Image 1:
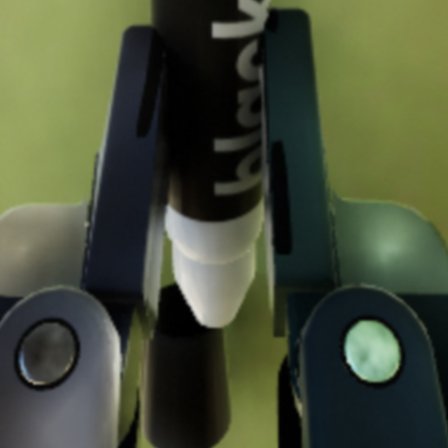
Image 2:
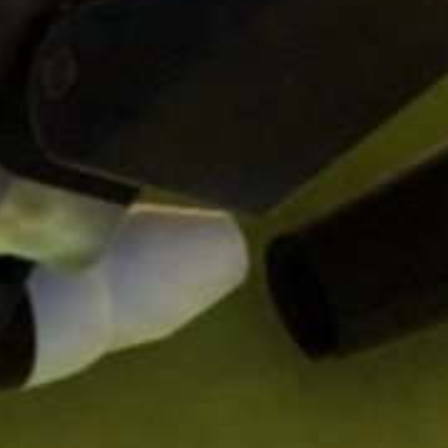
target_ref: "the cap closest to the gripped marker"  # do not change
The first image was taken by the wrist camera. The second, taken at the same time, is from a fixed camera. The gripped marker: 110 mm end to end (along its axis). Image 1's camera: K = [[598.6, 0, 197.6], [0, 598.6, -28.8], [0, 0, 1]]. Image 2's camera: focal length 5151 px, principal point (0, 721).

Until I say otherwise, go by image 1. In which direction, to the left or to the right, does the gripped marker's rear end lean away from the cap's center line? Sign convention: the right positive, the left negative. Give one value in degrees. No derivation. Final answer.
-1
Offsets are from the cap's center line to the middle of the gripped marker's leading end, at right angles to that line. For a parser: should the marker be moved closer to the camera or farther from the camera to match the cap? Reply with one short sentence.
It should be moved farther from the camera.
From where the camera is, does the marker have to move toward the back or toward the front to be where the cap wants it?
back
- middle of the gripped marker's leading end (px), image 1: (214, 307)
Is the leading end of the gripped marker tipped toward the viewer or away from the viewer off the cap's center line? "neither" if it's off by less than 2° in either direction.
away
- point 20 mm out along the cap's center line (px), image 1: (181, 216)
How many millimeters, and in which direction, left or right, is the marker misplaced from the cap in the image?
6.0 mm, right
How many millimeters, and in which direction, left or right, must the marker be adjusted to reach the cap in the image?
6.0 mm, left
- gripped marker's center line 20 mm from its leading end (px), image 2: (65, 291)
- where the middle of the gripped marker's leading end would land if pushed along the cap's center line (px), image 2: (269, 230)
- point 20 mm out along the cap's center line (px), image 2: (142, 372)
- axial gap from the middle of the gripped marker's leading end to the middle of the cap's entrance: 5.1 mm
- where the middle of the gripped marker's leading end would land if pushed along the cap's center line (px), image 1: (215, 332)
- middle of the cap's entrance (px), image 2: (303, 300)
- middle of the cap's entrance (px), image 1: (183, 309)
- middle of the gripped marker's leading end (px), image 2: (227, 249)
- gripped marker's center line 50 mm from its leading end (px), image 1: (211, 71)
